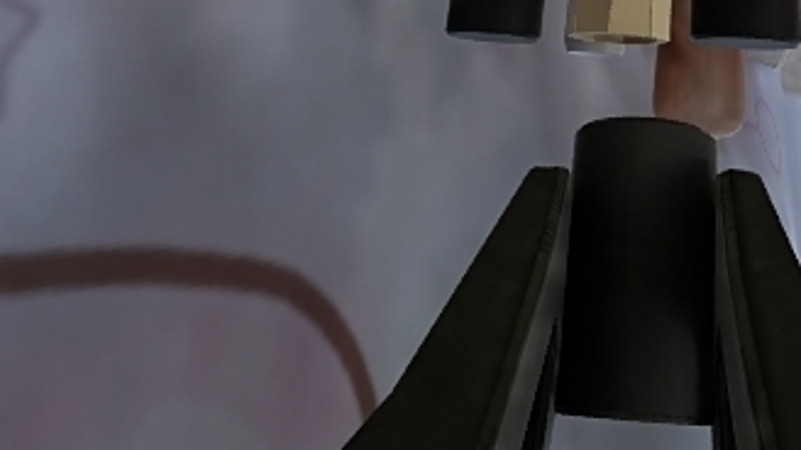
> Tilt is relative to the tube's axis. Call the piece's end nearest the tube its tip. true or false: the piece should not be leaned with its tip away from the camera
true

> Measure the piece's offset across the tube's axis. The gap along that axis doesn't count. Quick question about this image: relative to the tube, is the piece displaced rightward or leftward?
It's displaced rightward.

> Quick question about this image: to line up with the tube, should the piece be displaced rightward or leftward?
It should be displaced leftward.

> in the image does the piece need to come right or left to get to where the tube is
left
